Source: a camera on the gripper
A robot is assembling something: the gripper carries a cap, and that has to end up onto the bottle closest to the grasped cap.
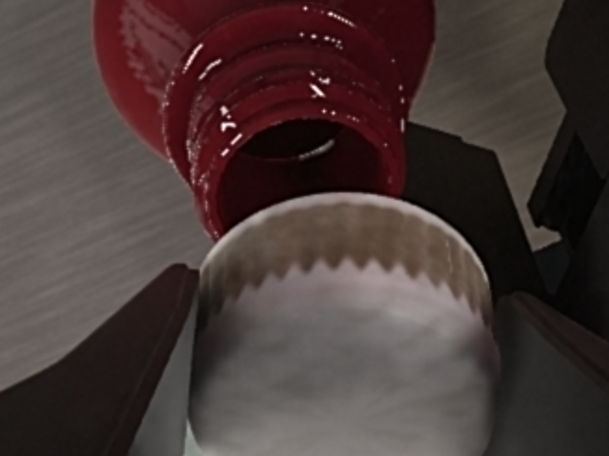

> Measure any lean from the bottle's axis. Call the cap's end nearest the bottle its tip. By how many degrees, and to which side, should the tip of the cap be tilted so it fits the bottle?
7° to the left

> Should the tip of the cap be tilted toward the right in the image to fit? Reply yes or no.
no

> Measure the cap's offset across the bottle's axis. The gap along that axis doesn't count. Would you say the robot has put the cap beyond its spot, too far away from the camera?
No

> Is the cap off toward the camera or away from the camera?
toward the camera

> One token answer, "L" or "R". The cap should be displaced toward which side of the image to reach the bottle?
L

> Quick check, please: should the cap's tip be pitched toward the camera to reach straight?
No

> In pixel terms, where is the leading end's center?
(340, 310)

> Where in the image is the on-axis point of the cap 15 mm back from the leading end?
(345, 420)

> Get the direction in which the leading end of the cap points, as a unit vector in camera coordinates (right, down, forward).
[-0.03, -0.63, 0.78]

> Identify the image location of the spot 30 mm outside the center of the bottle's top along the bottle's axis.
(339, 348)

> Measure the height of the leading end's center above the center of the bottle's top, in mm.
29 mm

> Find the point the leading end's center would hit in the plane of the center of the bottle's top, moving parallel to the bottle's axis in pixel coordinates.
(306, 167)

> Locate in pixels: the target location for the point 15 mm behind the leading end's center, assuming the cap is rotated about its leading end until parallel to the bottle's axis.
(364, 408)
